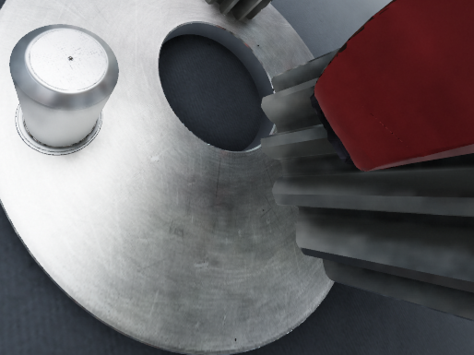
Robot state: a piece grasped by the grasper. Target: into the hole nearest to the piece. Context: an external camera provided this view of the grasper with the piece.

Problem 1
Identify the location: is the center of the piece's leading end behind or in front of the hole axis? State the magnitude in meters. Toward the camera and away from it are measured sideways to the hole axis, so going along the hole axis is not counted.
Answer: In front, 0.0097 m

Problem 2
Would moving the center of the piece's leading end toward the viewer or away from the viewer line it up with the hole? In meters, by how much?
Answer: Away, 0.0097 m

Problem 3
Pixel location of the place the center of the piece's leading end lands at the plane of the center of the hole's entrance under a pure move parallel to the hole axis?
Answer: (246, 172)

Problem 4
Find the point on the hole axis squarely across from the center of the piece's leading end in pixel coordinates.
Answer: (276, 41)

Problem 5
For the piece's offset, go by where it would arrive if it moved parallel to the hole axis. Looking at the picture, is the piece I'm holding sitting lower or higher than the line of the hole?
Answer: lower

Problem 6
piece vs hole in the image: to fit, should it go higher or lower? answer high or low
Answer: high

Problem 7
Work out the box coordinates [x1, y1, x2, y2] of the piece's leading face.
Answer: [258, 72, 371, 281]

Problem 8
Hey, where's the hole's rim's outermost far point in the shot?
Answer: (265, 68)

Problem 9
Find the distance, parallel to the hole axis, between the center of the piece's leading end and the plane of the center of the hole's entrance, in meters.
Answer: 0.0235 m

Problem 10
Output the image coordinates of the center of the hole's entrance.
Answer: (224, 79)

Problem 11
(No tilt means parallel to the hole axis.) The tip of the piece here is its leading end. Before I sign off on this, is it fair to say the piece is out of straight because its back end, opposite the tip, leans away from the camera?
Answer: Yes

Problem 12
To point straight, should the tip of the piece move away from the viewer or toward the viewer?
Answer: away

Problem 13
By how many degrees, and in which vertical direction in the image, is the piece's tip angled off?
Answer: 6° up

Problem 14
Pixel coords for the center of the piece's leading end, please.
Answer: (321, 160)
